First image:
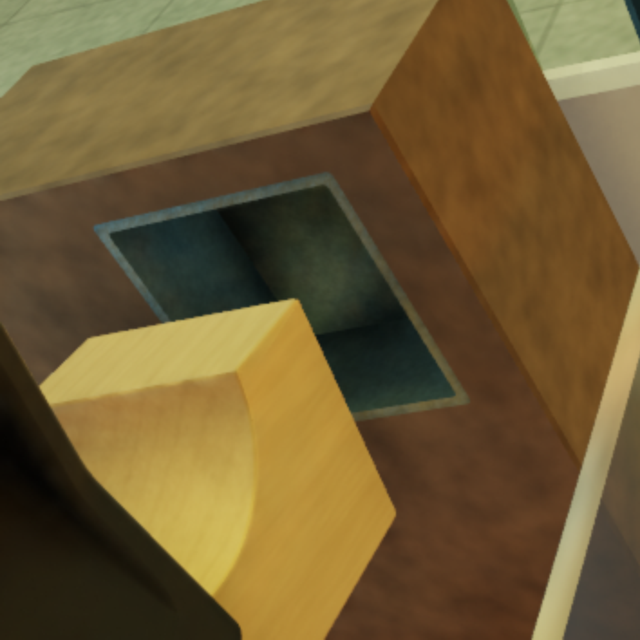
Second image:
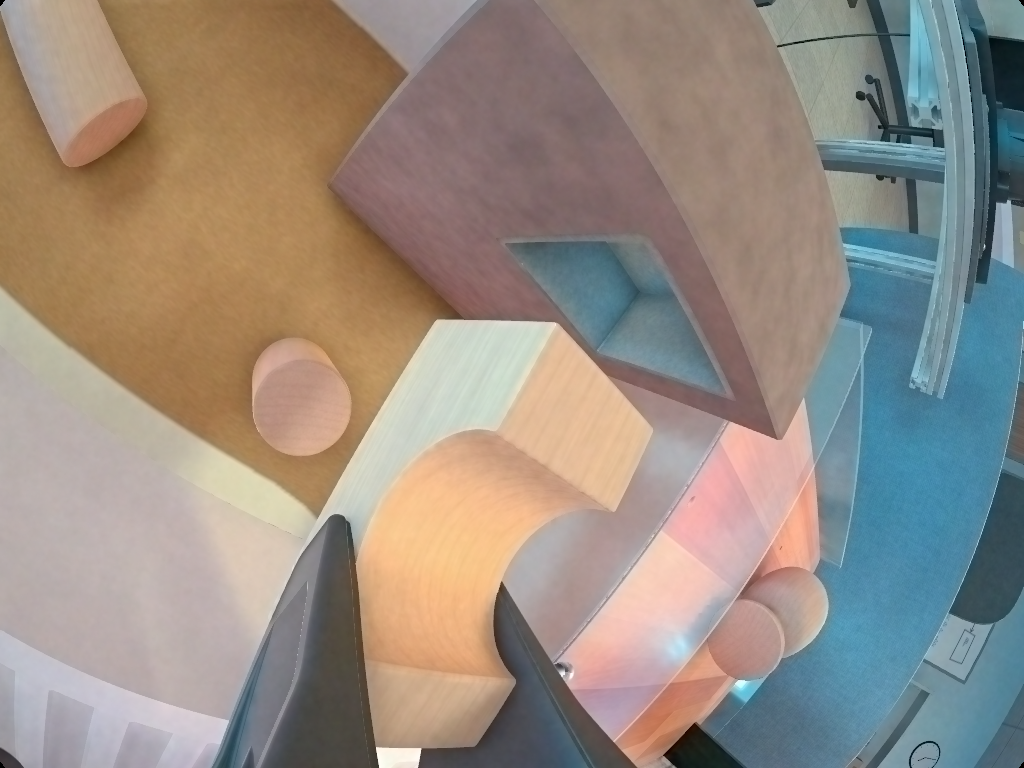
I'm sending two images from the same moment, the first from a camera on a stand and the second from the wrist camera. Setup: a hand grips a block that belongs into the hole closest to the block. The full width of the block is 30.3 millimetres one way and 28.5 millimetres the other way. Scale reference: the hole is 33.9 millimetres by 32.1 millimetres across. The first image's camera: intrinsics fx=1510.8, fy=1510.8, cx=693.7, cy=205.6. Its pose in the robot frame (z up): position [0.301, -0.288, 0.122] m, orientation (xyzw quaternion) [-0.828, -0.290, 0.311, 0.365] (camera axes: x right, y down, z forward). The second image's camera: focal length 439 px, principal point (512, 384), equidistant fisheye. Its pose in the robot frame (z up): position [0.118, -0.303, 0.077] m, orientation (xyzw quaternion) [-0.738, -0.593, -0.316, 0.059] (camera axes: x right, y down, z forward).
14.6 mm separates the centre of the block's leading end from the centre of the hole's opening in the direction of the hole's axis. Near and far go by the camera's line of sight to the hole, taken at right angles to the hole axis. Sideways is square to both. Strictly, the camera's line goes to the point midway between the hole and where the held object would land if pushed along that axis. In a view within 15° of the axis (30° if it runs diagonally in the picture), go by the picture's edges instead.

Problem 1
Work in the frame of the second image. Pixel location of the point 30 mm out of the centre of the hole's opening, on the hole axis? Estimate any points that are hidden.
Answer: (501, 459)
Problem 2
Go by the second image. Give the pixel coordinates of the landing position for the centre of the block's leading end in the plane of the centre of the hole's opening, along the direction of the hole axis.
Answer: (593, 305)
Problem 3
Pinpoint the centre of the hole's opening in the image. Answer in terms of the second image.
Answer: (613, 313)
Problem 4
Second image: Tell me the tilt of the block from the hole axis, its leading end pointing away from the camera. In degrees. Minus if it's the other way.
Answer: 6
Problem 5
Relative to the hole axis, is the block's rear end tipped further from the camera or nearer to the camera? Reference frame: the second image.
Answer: Nearer
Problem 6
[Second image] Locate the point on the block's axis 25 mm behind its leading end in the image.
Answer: (466, 507)
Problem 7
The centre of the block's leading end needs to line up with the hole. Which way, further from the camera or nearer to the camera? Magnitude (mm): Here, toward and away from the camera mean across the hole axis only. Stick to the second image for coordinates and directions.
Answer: 3 mm nearer
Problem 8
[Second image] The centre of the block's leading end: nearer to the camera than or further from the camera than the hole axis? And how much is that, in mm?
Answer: 3 mm further
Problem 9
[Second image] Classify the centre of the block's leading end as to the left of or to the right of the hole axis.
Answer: Left
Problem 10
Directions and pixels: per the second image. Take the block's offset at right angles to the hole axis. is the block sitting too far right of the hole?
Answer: no
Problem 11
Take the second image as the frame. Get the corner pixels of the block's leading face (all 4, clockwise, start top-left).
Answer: (435, 318), (558, 320), (655, 429), (533, 400)
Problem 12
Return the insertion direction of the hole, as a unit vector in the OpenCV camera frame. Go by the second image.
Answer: [0.61, -0.78, 0.13]
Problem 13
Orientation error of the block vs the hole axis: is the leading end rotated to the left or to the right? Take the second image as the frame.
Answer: Left
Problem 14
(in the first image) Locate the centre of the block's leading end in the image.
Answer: (245, 426)
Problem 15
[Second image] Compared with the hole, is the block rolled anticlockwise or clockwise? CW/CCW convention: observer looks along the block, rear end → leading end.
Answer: Clockwise
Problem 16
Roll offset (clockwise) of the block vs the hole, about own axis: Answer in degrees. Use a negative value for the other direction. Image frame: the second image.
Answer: 2
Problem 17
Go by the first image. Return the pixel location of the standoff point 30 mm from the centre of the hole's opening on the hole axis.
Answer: (175, 499)
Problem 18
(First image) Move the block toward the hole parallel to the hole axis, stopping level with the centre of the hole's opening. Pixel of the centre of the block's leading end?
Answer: (293, 342)
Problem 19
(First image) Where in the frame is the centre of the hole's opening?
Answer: (285, 316)
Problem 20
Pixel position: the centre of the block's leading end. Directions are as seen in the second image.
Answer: (542, 371)
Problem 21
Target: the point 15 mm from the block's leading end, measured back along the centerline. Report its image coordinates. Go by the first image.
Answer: (182, 505)
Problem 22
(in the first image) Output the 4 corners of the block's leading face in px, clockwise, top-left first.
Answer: (87, 336), (298, 295), (399, 514), (196, 542)
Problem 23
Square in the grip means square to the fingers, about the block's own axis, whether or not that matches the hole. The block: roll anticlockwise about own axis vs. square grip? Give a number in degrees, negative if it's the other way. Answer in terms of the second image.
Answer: -5
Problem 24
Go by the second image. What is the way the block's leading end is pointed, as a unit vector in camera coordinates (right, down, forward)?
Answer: [0.48, -0.84, 0.24]
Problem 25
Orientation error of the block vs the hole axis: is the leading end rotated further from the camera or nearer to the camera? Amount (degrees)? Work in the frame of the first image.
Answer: 9 deg further
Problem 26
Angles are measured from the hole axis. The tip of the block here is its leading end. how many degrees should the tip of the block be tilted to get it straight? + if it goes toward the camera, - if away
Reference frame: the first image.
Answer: +9°
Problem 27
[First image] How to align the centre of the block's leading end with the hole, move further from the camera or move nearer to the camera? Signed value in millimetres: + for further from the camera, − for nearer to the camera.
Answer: -3
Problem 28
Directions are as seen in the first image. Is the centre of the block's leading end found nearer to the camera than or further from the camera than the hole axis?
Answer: Further
